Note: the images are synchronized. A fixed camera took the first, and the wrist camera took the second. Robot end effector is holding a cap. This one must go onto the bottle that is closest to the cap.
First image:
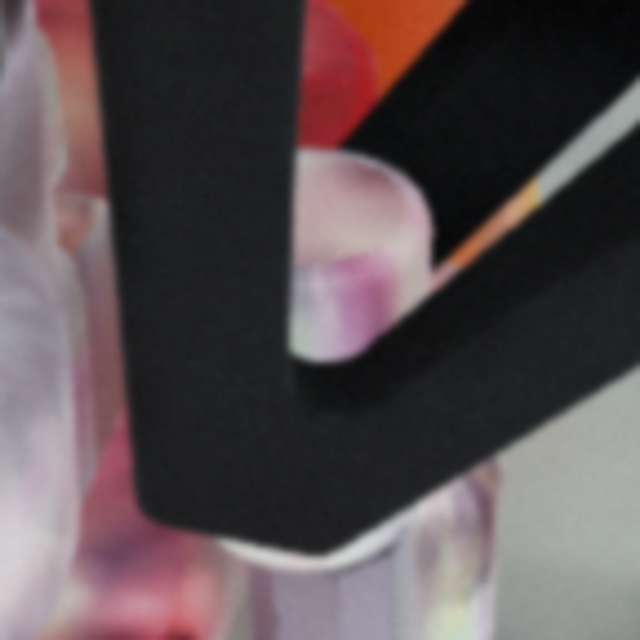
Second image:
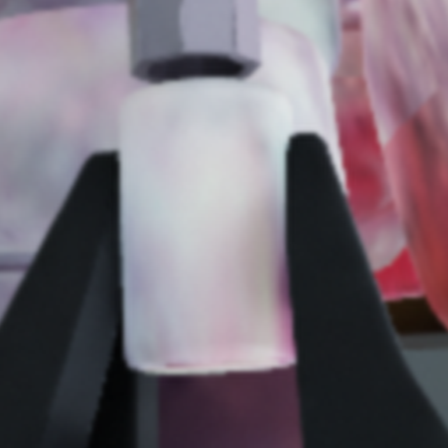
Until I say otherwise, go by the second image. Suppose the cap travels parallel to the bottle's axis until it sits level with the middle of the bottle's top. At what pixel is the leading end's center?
(203, 74)
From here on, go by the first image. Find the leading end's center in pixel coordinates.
(303, 500)
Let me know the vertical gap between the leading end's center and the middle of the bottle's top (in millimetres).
2.6 mm
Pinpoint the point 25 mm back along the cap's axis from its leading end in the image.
(302, 219)
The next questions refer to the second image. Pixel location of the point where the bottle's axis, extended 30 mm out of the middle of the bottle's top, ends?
(210, 383)
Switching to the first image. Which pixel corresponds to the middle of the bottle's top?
(326, 518)
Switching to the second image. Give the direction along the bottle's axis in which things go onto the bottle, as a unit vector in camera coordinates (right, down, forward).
[-0.05, -0.98, 0.20]
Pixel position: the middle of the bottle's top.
(195, 69)
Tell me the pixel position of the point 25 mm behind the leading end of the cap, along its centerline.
(215, 357)
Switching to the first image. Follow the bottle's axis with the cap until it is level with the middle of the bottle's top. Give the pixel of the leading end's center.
(304, 525)
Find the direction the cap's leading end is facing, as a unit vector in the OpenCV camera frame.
[0.07, 0.72, 0.69]
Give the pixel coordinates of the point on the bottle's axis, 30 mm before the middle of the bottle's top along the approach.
(315, 182)
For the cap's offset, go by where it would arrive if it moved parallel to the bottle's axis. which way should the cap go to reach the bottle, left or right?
right
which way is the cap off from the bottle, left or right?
left
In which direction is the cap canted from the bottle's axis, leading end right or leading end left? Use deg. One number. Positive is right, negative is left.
-2
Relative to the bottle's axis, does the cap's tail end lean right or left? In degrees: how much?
Right, 2 deg
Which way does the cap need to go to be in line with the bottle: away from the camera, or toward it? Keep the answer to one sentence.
It needs to go away from the camera.
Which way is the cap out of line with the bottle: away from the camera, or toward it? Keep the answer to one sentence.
It is out of line toward the camera.
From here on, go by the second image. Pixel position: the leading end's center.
(204, 99)
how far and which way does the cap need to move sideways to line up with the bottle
0.7 mm left
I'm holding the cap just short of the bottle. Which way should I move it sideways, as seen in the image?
Left.
